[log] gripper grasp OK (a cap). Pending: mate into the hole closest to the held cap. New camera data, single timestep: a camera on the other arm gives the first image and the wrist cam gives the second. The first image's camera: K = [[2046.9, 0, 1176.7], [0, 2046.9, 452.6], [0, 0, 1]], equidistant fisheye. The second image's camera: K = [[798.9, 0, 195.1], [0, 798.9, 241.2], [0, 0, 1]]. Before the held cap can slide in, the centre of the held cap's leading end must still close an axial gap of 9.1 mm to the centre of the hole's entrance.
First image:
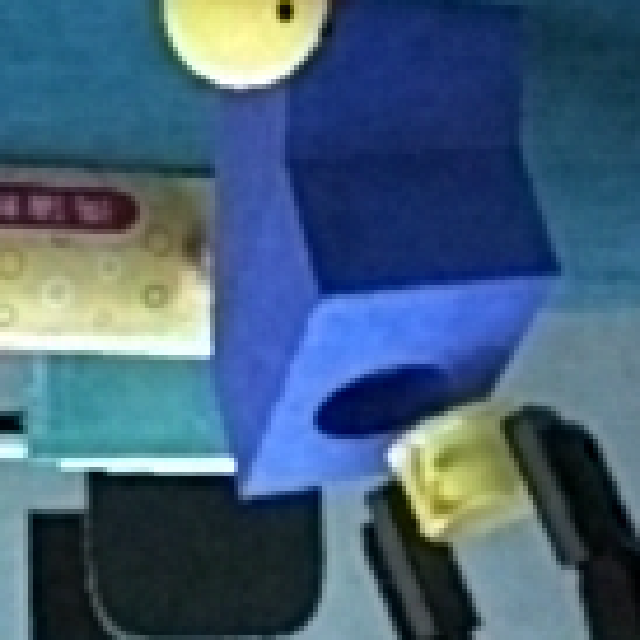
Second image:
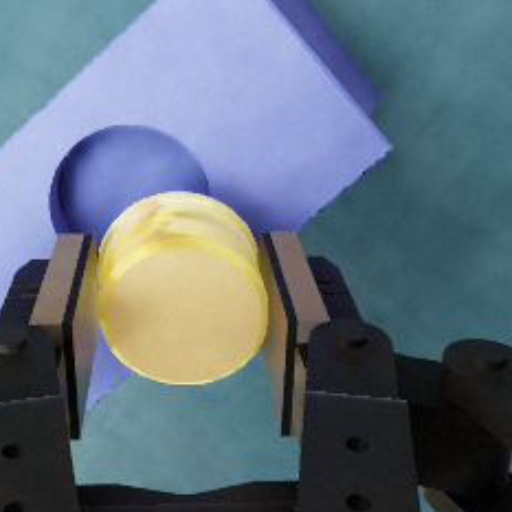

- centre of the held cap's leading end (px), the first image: x=453, y=428
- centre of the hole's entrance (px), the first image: x=383, y=402
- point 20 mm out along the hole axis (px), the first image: x=406, y=479
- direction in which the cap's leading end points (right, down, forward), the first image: [-0.43, -0.89, 0.12]
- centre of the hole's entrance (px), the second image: x=130, y=204
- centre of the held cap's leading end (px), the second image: x=178, y=265
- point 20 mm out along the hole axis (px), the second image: x=125, y=225
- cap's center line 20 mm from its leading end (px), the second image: x=181, y=311
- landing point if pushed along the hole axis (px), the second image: x=178, y=253
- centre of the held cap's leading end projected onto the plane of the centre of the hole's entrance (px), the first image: x=443, y=394
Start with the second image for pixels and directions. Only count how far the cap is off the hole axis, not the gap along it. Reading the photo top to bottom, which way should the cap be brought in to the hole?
Toward the top
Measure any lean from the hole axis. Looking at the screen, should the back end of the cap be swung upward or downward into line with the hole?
upward
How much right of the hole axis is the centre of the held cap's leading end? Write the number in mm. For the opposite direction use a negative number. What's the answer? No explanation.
10.2
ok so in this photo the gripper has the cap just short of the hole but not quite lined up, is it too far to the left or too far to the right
too far to the right
